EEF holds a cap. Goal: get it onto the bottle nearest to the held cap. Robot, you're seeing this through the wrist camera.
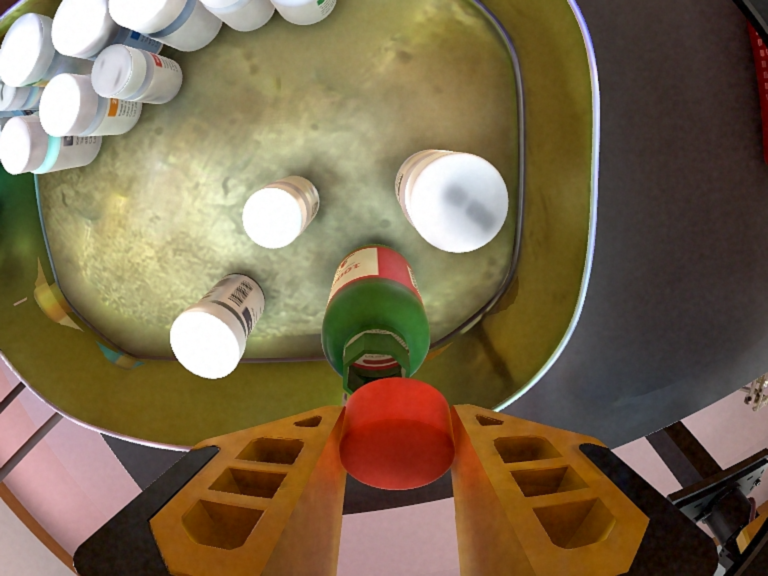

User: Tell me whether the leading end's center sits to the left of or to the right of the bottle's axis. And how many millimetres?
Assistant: right, 5.4 mm

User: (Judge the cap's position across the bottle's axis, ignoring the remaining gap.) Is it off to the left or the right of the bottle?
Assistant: right

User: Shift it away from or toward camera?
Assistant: Away

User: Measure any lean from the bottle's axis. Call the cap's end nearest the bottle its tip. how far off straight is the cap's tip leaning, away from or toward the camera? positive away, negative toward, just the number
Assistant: -5°

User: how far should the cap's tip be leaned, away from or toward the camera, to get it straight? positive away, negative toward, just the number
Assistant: +5°

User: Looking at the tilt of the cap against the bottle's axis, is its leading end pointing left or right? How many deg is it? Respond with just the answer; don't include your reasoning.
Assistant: right, 4°

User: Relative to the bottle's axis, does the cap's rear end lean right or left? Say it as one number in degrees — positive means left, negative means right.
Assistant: +4

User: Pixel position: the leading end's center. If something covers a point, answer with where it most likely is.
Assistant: (396, 416)

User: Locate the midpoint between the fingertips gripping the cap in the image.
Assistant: (399, 422)

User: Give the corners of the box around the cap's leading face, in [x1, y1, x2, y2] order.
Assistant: [344, 376, 449, 449]

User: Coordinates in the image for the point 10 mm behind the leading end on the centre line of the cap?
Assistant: (396, 445)

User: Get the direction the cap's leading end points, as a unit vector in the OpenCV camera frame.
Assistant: [0.03, -0.44, 0.90]

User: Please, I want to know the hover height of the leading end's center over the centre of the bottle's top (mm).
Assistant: 21.8 mm

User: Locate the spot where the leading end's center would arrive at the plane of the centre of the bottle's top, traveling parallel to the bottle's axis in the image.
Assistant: (392, 370)

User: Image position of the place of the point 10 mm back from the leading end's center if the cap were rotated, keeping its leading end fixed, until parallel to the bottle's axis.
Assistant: (399, 442)
